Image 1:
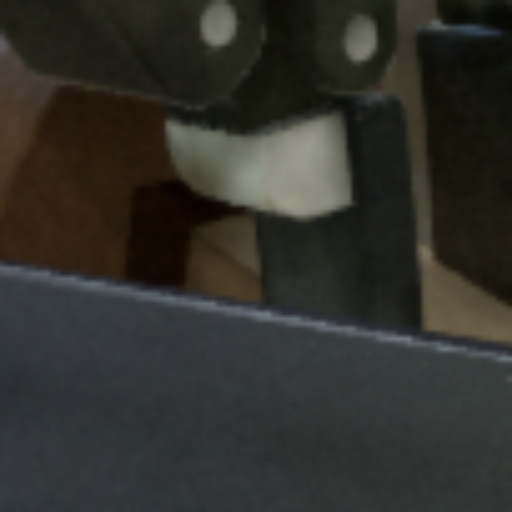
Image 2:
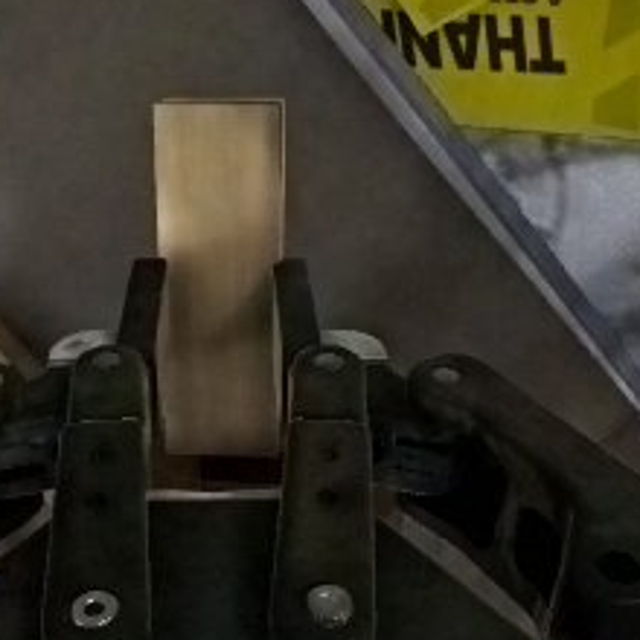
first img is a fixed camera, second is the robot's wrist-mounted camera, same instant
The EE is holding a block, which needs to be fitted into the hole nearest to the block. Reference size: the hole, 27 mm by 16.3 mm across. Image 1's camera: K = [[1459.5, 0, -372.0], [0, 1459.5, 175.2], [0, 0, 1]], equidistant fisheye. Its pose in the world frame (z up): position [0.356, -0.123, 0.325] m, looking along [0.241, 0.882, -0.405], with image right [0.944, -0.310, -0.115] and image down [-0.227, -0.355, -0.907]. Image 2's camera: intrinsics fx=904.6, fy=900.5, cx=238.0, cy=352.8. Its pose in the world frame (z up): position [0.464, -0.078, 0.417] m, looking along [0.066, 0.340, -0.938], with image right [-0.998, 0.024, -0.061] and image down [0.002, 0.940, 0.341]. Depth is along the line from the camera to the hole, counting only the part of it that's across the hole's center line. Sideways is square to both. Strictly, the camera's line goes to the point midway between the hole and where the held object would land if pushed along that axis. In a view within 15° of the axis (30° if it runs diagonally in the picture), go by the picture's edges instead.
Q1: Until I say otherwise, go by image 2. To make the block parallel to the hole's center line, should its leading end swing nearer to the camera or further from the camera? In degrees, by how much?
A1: 1 degree further
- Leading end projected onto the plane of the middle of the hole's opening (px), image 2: [224, 456]

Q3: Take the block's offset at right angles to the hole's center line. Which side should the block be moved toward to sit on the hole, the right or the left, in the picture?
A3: right
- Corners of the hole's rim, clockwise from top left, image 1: [133, 186], [287, 156], [273, 262], [121, 298]
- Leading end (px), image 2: [224, 442]
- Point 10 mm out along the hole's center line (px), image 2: [252, 425]
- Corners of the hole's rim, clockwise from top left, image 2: [199, 446], [313, 453], [309, 487], [186, 478]
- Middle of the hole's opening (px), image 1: [207, 226]
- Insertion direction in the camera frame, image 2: [0.00, 0.94, 0.34]
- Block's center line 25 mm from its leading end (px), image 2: [223, 340]

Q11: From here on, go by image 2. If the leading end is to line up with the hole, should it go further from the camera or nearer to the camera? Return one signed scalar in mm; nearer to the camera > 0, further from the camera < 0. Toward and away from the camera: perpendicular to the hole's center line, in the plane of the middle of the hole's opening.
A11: 5

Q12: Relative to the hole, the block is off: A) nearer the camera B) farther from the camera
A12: B
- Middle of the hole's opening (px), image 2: [252, 465]
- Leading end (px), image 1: [256, 254]
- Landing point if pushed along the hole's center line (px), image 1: [241, 244]
